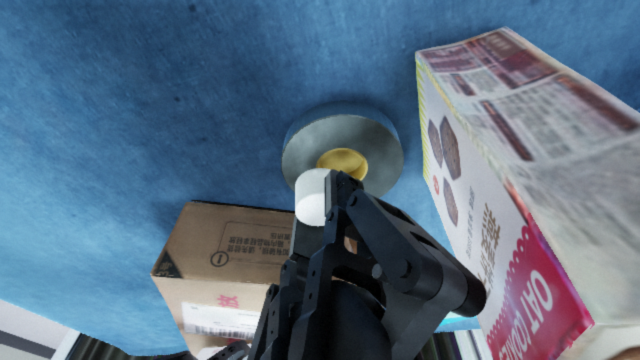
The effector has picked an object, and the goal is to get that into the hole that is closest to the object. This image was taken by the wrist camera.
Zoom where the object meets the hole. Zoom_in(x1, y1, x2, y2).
zoom_in(240, 70, 410, 240)
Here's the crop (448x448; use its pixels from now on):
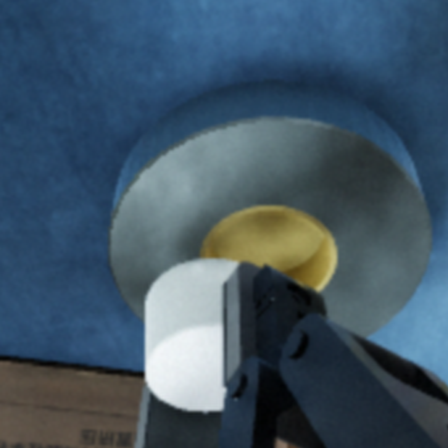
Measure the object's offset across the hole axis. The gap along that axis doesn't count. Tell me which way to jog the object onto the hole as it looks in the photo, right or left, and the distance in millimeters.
Right, 17 millimeters
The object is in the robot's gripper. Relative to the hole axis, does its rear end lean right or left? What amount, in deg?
right, 7.2°
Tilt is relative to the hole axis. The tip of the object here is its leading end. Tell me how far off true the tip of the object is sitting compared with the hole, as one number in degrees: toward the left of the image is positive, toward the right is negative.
7.2°
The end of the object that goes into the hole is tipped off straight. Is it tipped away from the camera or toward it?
toward
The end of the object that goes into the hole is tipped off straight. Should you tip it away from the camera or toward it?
away
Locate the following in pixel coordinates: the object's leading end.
(205, 300)
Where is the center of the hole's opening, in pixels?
(267, 261)
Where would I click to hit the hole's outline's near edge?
(269, 210)
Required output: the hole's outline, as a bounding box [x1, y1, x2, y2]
[205, 210, 331, 305]
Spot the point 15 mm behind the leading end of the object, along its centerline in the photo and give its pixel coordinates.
(212, 345)
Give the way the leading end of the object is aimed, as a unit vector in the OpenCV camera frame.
[-0.11, -0.71, 0.69]
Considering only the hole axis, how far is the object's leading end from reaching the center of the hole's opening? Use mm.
15 mm
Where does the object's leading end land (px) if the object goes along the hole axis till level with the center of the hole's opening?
(207, 262)
